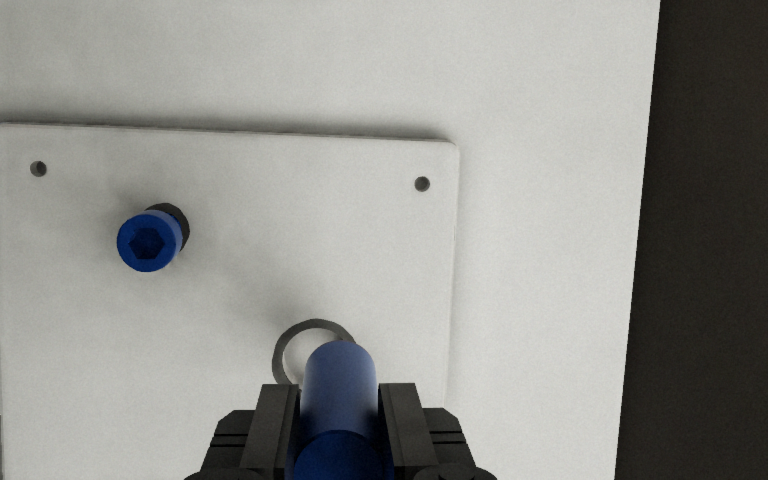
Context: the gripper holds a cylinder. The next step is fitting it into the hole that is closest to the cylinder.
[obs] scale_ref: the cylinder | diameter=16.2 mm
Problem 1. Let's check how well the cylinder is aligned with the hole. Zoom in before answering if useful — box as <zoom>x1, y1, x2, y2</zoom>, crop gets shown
<zoom>240, 240, 480, 480</zoom>
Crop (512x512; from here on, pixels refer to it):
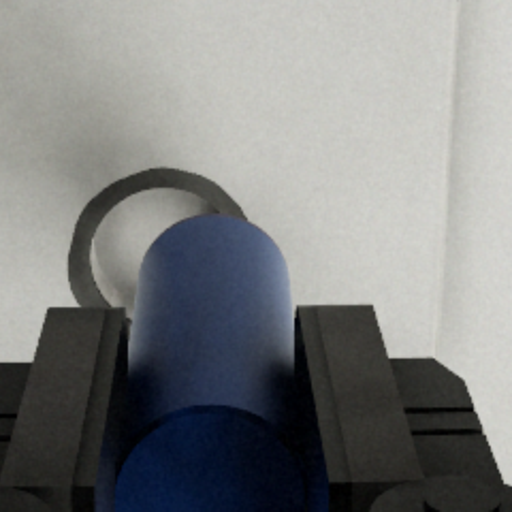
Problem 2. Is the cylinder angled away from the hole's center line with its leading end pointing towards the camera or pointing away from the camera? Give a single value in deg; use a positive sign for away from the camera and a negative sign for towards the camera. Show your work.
If it were straight, the cylinder would be seen about 19° from end-on
It's seen about 21° from end-on
Its back end leans 21 - 19 = 2° away from the camera, so its leading end points towards the camera
Final answer: -2
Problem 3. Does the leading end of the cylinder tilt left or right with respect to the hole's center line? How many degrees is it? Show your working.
Leading end at [213, 284]
30 mm back along its center line: [211, 402]
If it were straight, that would be at [214, 392]
The difference has a component of 2.1 px left
At about 11.08 px/mm, that's 2.1 / 11.08 = 0.2 mm
Its back end leans asin(0.2 / 30) = 0° that way
Final answer: 0°
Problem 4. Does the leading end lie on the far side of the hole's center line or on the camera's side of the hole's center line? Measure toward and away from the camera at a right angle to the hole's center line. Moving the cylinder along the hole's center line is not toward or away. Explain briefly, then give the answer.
Leading end at [213, 284], hole at [164, 259]
Gap along the axis ≈ 16.2 mm
Pushed straight in, it lands at [213, 238]
Its miss has a component of 22.4 px towards the camera
Scale that way ≈ 8.3 px/mm
Offset = 22.4 / 8.3 = 2.7 mm
Final answer: Camera's side
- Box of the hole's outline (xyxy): [90, 188, 237, 329]
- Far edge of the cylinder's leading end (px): [210, 355]
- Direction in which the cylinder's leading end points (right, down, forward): [-0.04, -0.20, 0.98]
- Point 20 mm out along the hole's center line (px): [159, 319]
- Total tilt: 2°
